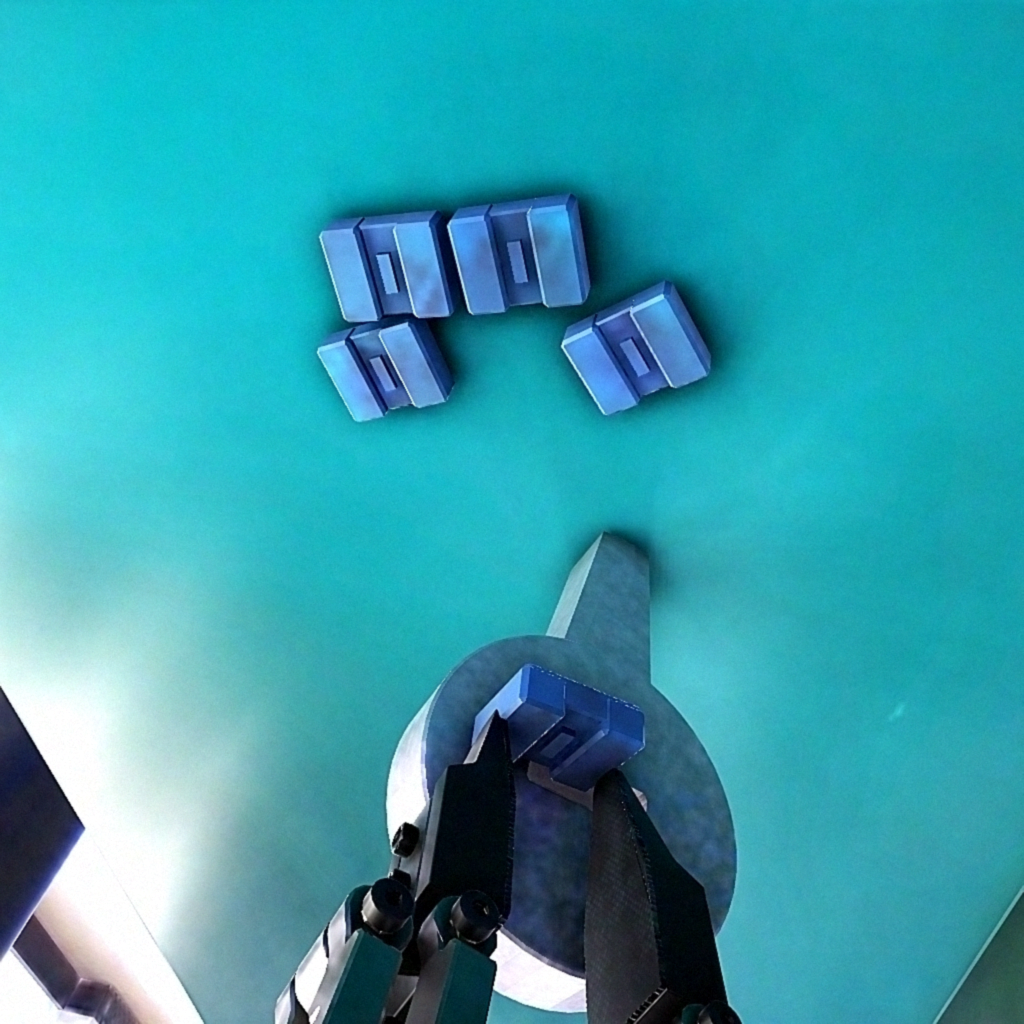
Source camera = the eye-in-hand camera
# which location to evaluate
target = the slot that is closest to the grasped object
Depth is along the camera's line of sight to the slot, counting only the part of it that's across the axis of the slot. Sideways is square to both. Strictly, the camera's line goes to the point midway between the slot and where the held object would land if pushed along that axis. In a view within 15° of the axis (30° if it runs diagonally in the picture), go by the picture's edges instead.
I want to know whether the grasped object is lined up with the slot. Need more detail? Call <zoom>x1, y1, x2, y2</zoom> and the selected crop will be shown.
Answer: <zoom>310, 490, 770, 950</zoom>
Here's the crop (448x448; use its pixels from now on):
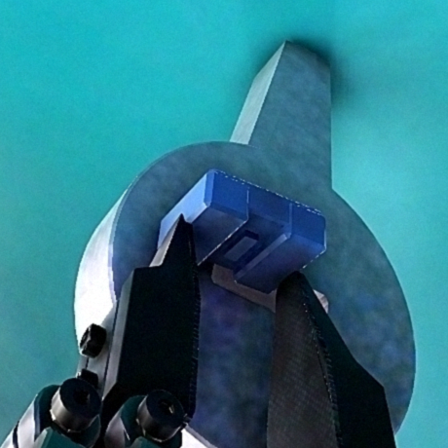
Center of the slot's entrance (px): (271, 289)
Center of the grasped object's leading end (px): (215, 257)
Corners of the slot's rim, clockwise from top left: (218, 242), (329, 297), (325, 337), (210, 281)
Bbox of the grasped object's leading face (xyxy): [154, 216, 271, 297]
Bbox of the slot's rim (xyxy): [210, 242, 329, 337]
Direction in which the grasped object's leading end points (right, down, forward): [-0.47, 0.61, 0.64]
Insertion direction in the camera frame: [-0.45, 0.63, 0.63]
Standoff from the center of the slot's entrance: 1.0 mm
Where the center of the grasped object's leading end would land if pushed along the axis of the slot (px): (212, 259)
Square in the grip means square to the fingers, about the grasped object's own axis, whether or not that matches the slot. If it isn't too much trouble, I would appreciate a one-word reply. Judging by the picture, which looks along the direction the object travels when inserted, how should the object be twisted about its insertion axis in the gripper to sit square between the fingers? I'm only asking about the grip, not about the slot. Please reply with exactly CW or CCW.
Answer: CW
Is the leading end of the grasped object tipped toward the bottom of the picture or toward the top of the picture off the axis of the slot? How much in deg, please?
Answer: Up, 1°
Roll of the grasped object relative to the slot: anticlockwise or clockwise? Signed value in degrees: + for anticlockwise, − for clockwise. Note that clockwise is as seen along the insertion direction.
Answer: 7
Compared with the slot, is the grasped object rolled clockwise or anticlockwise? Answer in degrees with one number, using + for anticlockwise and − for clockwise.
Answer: 7
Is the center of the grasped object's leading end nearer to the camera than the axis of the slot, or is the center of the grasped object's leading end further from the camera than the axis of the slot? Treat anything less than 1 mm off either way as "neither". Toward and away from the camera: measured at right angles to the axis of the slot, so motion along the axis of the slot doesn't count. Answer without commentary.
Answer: Nearer
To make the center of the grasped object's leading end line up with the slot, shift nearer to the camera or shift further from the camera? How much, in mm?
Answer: Further, 7.5 mm
